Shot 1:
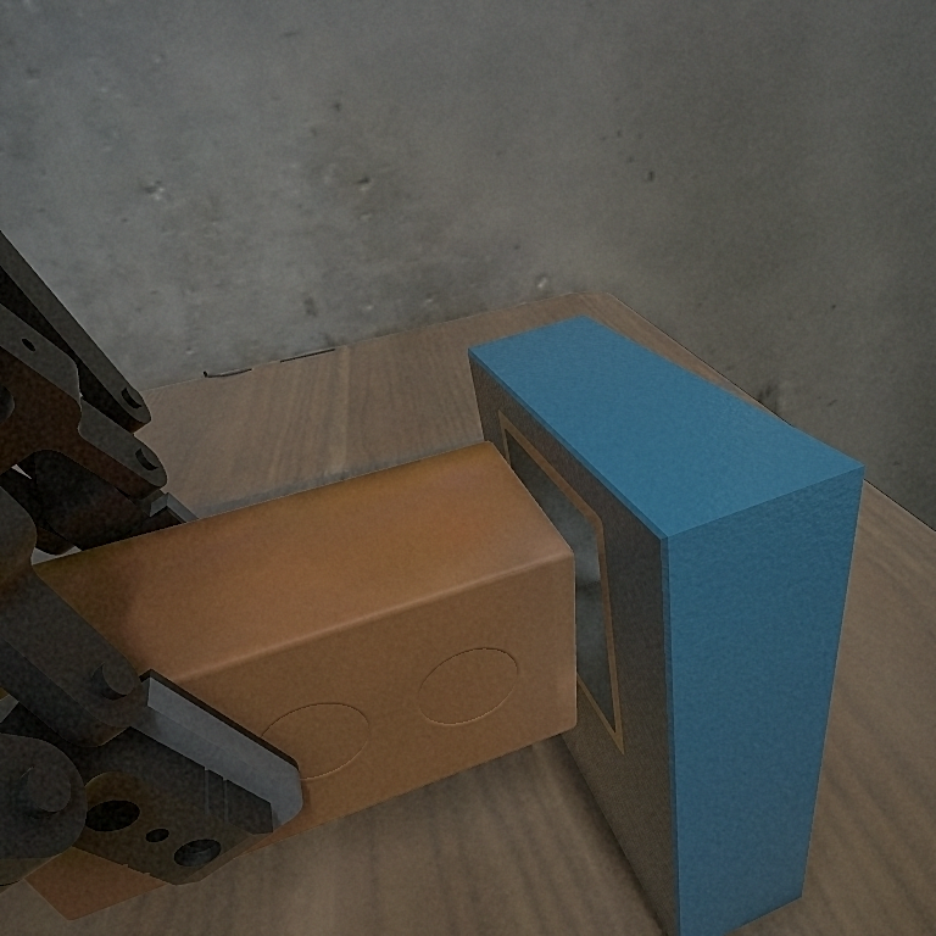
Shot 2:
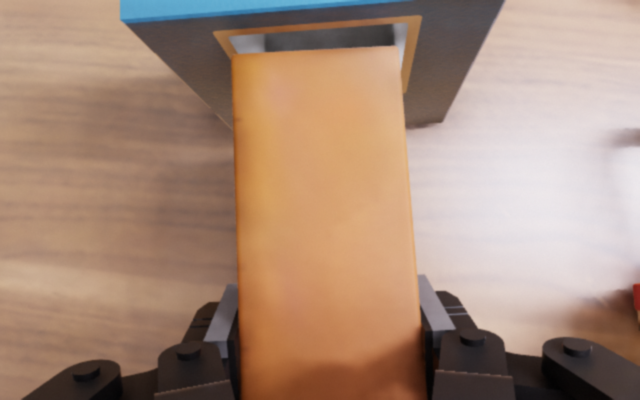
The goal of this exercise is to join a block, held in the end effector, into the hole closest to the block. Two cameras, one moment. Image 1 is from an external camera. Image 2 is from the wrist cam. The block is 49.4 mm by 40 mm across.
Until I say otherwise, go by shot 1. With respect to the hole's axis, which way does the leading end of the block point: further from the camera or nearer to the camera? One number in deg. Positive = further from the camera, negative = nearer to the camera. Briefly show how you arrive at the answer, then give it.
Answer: If it were straight, the block would be seen about 78° from end-on
It's seen about 75° from end-on
Its back end leans 78 - 75 = 3° nearer to the camera, so its leading end points further from the camera
So: +3

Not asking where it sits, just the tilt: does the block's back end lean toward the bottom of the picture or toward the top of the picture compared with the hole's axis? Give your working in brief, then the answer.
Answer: Leading end at [534, 580]
50 mm back along its center line: [299, 657]
If it were straight, that would be at [302, 664]
The difference has a component of 7.3 px toward the top of the picture
At about 5.18 px/mm, that's 7.3 / 5.18 = 1.4 mm
Its back end leans asin(1.4 / 50) = 2° that way, so its leading end points toward the bottom of the picture
So: up

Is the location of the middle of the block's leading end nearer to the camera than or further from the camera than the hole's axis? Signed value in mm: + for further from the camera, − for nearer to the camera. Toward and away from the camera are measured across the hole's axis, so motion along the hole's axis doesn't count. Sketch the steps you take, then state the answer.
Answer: Shot 1: leading end at [534, 580], hole at [558, 575]
Shot 2: leading end at [315, 85], hole at [325, 67]
Let g be the gap along the axis, d the offset away from shot 1's camera, and s the offset downward in shot 1
s ≈ -0.6 mm
In shot 1 it looks 5.1 mm out along the axis: 0.97 g + 0.25 d = 5.1
In shot 2 it looks -2.9 mm across the axis (right is positive): -0.7 d + 0.71 s = -2.9
Solving: g = 4.3 mm, d = 3.5 mm
So: +3.5

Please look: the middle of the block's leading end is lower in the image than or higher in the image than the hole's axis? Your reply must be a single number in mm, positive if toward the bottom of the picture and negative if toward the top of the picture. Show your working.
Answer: Leading end at [534, 580], hole at [558, 575]
Gap along the axis ≈ 4.4 mm
Pushed straight in, it lands at [553, 573]
Its miss has a component of 3.1 px toward the top of the picture
Scale that way ≈ 4.85 px/mm
Offset = 3.1 / 4.85 = 0.6 mm
So: -0.6

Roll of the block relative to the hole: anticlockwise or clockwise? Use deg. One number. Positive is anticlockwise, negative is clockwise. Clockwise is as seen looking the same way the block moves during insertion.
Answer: -5
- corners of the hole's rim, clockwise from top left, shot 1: [504, 426], [595, 528], [616, 735], [534, 605]
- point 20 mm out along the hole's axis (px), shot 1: [467, 608]
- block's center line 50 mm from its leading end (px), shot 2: [325, 265]
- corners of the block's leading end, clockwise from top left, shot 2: [230, 52], [399, 43], [378, 110], [254, 117]
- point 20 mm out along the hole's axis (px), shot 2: [328, 138]
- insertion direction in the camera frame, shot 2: [-0.04, -0.99, 0.12]
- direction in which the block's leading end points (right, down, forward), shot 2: [-0.05, -0.98, 0.17]
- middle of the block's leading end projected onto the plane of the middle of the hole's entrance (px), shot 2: [315, 70]

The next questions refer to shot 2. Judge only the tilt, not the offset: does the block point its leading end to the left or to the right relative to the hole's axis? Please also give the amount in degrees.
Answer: left, 1°
